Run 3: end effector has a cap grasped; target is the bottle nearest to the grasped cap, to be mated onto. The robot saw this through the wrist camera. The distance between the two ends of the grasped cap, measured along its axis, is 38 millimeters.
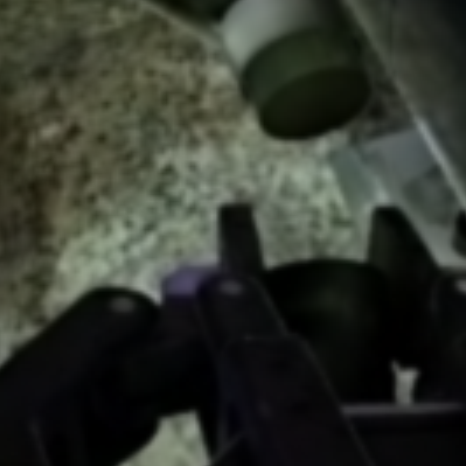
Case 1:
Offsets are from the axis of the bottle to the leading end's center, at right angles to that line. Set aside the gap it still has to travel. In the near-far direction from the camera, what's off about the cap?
It's too far from the camera.
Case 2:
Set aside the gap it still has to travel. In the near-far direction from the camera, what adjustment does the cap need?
Move it nearer the camera.
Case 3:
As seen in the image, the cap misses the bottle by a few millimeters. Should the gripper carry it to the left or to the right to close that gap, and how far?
To the right, 13 mm
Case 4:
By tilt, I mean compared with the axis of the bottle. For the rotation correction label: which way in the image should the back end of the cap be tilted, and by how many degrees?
Right, 14°
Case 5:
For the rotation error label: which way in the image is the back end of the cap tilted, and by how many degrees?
Left, 14°
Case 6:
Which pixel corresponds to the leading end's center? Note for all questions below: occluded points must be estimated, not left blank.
[318, 286]
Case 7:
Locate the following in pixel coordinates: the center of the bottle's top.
[316, 106]
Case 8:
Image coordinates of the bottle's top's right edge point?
[372, 85]
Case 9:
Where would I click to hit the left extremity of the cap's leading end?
[249, 293]
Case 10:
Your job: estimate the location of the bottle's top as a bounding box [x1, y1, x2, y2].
[258, 67, 372, 141]
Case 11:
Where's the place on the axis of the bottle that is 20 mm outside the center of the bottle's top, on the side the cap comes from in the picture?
[345, 179]
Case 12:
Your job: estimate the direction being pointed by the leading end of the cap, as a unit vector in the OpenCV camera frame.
[0.00, -0.93, 0.37]
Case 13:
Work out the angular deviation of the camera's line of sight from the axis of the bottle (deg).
58 degrees
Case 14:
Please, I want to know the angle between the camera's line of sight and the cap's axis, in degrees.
70 degrees
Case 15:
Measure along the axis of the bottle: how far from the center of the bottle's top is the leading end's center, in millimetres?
38 mm
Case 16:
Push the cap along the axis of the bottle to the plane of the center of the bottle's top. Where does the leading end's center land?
[268, 141]
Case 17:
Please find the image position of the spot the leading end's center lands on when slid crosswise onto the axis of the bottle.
[373, 253]
